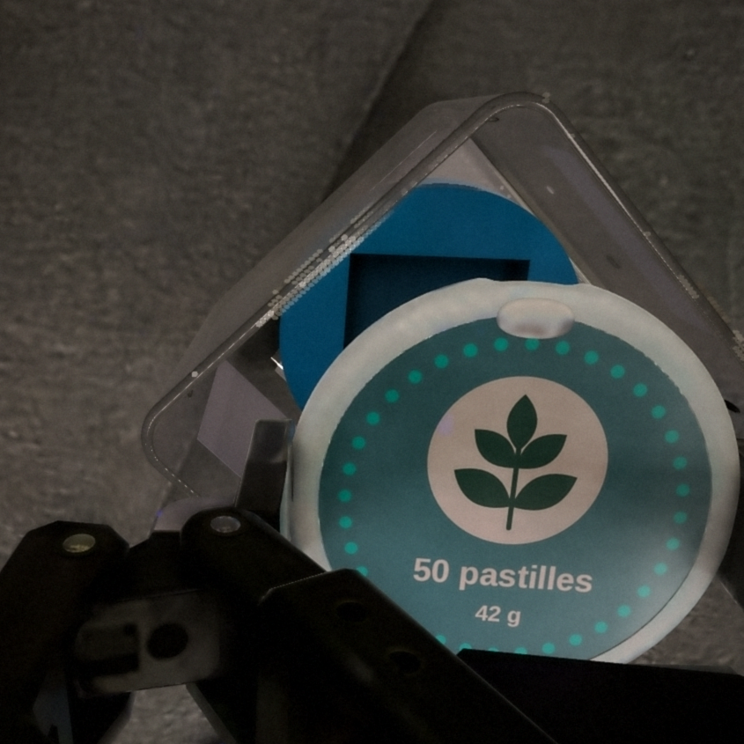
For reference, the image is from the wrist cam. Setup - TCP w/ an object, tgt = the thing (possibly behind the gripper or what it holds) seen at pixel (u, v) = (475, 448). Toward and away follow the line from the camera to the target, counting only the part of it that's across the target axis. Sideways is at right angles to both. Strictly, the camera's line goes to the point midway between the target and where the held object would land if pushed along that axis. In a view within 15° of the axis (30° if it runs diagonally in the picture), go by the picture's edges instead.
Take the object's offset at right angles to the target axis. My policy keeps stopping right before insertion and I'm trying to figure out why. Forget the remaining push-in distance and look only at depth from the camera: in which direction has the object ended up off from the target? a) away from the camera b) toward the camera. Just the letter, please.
b
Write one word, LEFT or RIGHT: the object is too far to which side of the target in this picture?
RIGHT
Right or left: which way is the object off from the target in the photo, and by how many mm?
Right, 2 mm
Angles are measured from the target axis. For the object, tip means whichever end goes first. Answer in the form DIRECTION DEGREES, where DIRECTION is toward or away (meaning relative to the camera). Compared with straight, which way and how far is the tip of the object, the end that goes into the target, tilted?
away 10
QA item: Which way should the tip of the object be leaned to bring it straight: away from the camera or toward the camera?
The tip should be leaned 10° toward the camera.
